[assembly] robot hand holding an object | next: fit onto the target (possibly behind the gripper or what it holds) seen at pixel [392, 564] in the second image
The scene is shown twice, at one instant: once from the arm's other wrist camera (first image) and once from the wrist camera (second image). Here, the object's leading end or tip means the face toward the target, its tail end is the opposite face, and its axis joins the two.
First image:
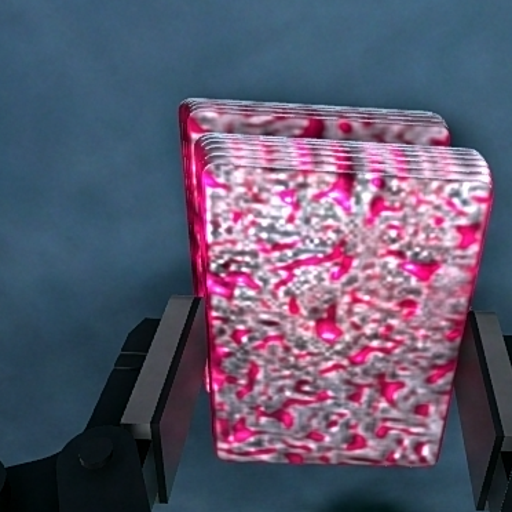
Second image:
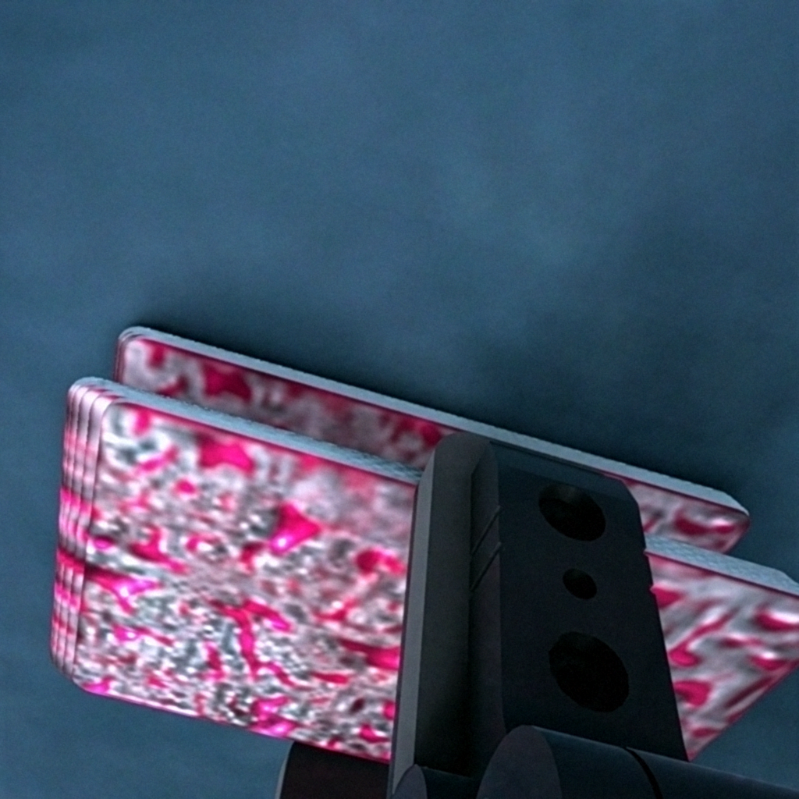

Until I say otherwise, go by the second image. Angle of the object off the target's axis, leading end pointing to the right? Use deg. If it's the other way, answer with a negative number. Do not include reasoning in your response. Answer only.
0.4
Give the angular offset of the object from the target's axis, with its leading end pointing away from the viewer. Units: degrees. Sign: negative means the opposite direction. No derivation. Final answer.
-0.2
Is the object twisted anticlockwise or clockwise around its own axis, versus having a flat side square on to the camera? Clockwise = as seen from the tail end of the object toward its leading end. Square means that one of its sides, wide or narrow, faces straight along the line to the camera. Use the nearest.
clockwise
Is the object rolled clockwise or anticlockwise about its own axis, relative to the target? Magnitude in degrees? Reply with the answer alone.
anticlockwise, 0.2°
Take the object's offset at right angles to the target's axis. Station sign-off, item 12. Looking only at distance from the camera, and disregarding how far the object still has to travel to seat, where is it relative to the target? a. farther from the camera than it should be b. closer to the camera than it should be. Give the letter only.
b
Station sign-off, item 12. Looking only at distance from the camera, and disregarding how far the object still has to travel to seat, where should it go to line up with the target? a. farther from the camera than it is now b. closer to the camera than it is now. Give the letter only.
a
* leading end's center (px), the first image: [333, 311]
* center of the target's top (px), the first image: [313, 276]
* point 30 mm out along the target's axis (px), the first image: [306, 362]
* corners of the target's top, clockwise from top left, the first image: [183, 105], [452, 123], [409, 402], [203, 396]
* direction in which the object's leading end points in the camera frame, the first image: [-0.04, -0.48, 0.87]
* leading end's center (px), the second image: [386, 622]
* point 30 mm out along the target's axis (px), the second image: [371, 752]
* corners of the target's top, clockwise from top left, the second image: [120, 329], [762, 516], [578, 725], [88, 604]
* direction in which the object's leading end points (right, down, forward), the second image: [0.09, -0.63, 0.77]
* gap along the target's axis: 0.0144 m
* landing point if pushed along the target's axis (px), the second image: [395, 541]
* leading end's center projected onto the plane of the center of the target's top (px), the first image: [334, 273]
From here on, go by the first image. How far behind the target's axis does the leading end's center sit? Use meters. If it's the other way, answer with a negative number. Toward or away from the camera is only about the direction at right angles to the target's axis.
-0.0012
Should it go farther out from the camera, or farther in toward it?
Farther out from the camera, 1.2 mm.
